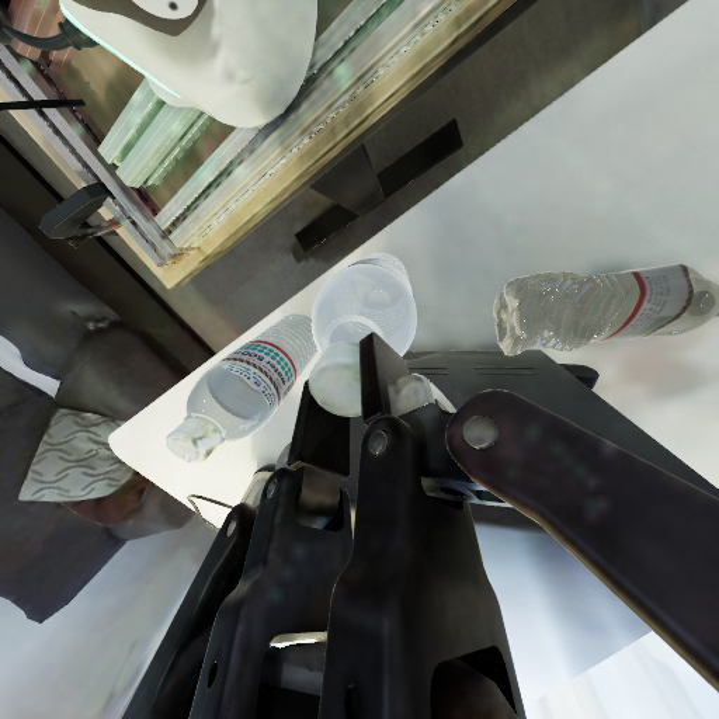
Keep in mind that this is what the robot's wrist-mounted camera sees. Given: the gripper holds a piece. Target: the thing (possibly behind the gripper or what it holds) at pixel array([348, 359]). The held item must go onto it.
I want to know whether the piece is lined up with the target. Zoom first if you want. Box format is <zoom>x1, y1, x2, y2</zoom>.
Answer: <zoom>270, 310, 420, 460</zoom>
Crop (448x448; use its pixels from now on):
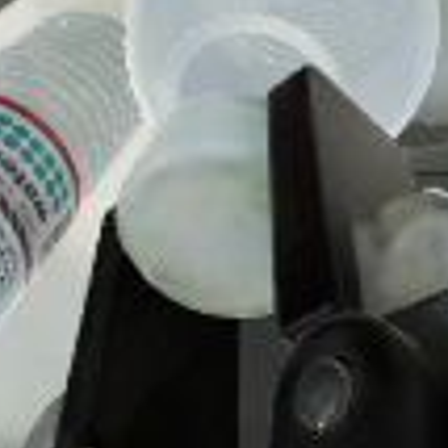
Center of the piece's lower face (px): (240, 180)
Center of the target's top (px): (235, 147)
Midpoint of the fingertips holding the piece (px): (252, 178)
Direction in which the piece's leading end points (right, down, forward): [0.15, -0.48, 0.86]
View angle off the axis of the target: 30.8°
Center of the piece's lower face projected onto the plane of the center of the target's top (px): (243, 170)
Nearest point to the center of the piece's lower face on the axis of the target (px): (231, 156)
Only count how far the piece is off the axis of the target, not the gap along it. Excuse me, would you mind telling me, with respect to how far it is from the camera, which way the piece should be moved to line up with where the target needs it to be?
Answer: Nearer the camera
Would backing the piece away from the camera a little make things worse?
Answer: Yes
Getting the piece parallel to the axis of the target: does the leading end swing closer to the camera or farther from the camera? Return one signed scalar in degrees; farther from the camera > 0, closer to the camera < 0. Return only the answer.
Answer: 0.4
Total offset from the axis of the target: 4 mm
